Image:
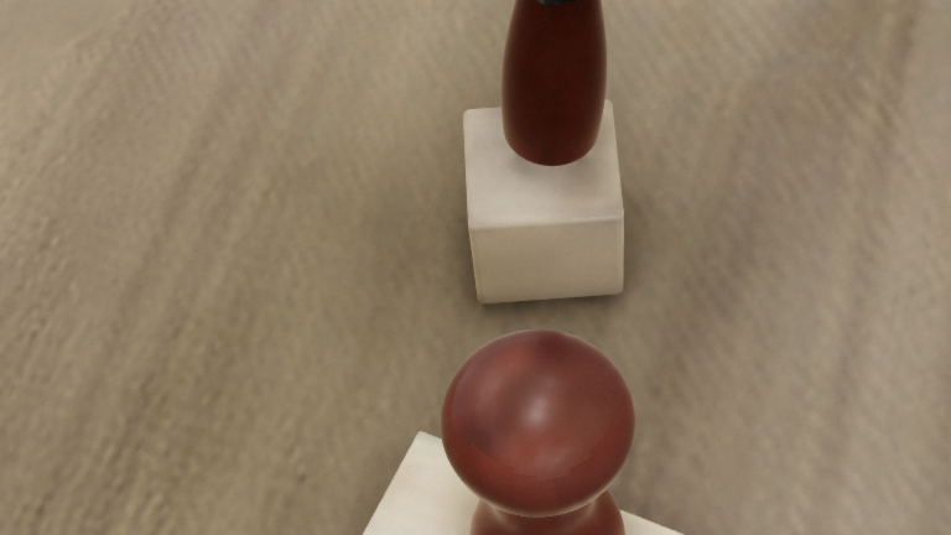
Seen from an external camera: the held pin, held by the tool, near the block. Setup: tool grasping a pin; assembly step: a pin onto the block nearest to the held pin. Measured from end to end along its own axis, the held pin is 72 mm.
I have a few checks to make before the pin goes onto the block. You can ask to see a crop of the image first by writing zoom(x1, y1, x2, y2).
zoom(400, 0, 760, 360)
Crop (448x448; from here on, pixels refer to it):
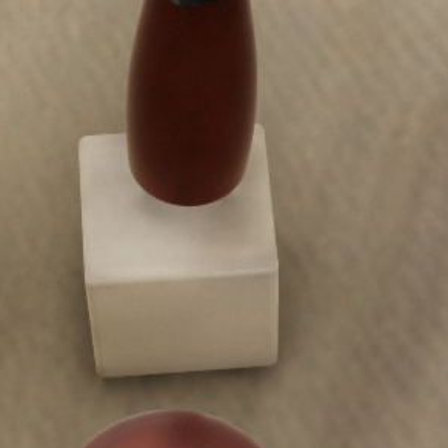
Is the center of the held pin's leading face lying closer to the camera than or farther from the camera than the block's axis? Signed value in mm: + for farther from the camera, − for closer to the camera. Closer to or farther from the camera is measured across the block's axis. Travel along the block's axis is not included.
+0.3
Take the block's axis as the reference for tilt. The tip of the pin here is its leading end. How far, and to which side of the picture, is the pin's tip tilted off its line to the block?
4° to the left
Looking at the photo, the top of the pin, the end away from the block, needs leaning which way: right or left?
left
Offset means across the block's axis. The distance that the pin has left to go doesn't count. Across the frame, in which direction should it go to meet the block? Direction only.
left
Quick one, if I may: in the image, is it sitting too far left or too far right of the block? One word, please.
right
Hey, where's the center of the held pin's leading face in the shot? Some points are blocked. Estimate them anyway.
(187, 162)
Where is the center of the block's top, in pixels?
(175, 197)
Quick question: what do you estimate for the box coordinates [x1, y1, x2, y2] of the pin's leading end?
[127, 116, 247, 209]
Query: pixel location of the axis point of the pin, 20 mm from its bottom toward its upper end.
(192, 74)
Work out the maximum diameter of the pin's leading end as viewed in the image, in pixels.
120
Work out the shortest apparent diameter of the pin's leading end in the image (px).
93
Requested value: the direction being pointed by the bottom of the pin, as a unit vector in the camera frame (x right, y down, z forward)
[0.00, 0.57, 0.82]
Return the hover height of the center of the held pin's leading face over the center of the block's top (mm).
8.3
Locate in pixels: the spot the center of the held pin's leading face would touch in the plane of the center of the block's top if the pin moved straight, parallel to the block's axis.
(189, 195)
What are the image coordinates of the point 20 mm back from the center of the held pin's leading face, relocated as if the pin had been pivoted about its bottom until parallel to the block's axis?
(182, 76)
